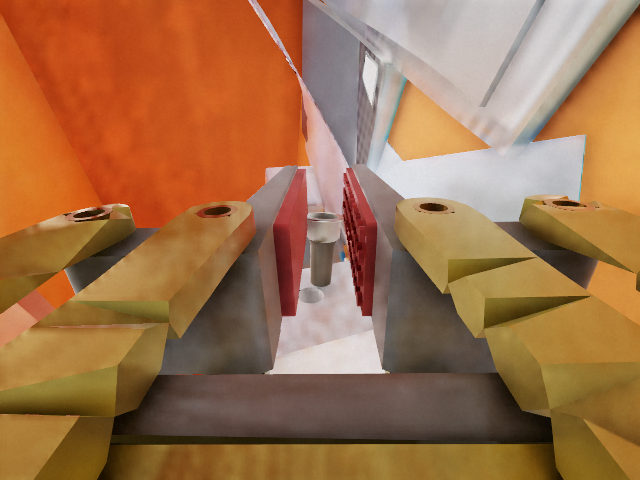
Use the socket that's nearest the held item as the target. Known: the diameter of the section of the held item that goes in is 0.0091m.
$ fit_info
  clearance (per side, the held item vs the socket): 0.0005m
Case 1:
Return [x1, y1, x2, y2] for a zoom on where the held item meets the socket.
[270, 200, 390, 320]
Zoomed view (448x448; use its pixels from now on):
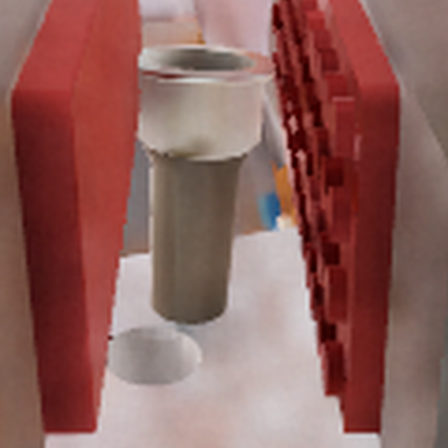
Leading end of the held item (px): [188, 310]
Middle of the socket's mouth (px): [151, 355]
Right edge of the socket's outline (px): [201, 356]
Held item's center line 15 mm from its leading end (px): [195, 177]
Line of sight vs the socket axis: 53 degrees
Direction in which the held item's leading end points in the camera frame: [-0.05, 0.96, 0.29]
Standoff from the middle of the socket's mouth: 2.3 mm
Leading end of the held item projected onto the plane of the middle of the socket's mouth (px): [187, 327]
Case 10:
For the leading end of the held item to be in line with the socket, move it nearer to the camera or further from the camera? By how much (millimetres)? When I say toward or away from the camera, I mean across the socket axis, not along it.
5.0 mm nearer
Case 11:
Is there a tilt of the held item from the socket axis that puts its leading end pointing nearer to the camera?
Yes
